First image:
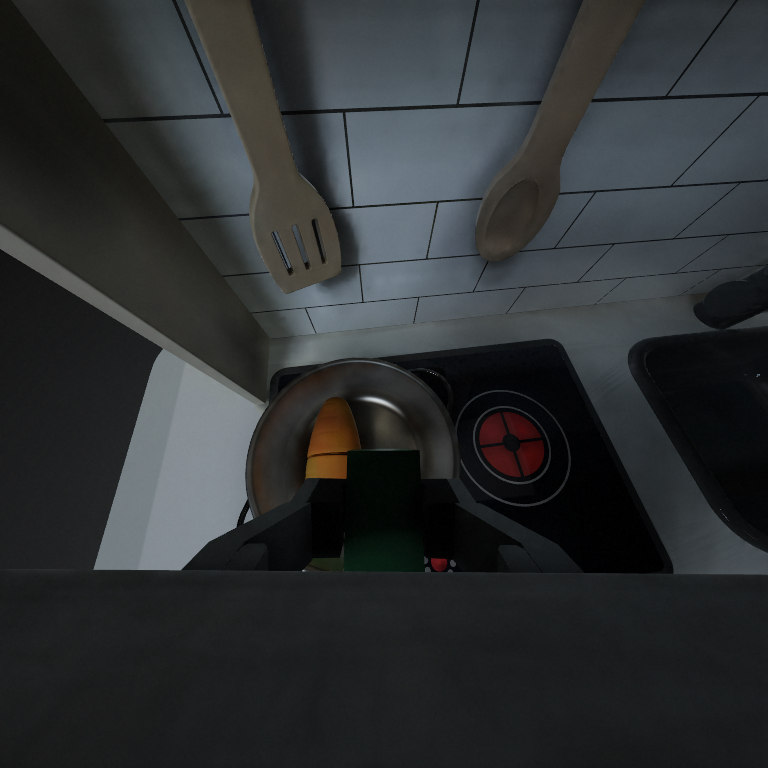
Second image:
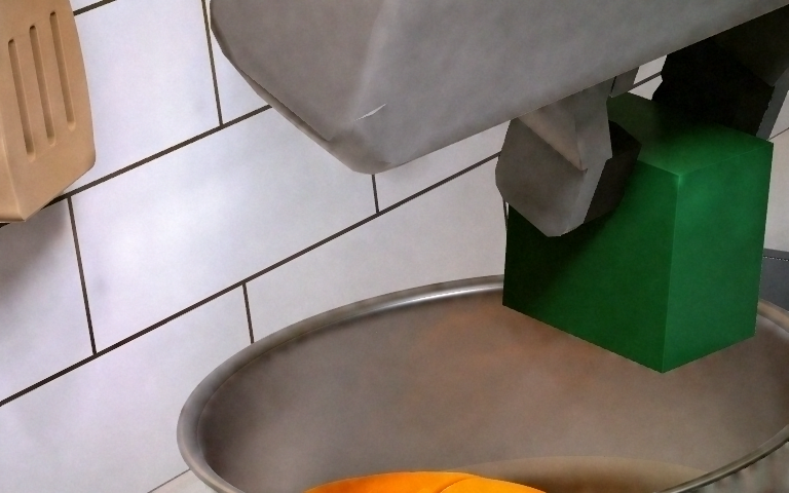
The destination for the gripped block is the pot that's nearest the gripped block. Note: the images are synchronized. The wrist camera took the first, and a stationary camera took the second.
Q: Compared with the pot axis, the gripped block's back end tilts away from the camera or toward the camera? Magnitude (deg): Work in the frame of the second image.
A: 3 deg toward

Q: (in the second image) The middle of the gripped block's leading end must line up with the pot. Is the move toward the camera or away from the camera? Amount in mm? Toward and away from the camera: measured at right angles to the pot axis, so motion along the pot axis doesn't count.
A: 4.8 mm away

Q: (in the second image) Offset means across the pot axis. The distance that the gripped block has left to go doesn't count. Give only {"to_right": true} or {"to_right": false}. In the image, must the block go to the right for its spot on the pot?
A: {"to_right": false}

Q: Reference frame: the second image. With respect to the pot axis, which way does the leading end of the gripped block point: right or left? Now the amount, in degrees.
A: 9 deg left
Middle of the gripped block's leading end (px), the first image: x=377, y=490
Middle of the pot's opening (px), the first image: x=354, y=449
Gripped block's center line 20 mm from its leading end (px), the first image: x=380, y=499
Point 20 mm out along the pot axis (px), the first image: x=349, y=444
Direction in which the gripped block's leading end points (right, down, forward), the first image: [-0.09, 0.25, 0.96]
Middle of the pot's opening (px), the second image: x=500, y=386
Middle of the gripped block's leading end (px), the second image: x=627, y=320
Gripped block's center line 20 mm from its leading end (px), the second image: x=635, y=218
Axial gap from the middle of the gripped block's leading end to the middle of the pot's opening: 12.4 mm
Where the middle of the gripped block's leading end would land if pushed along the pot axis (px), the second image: x=633, y=383
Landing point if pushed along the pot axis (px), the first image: x=378, y=489

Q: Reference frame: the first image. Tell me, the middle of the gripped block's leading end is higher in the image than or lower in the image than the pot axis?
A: Lower

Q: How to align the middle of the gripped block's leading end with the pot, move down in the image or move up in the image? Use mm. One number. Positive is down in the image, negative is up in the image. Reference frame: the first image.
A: -20.5
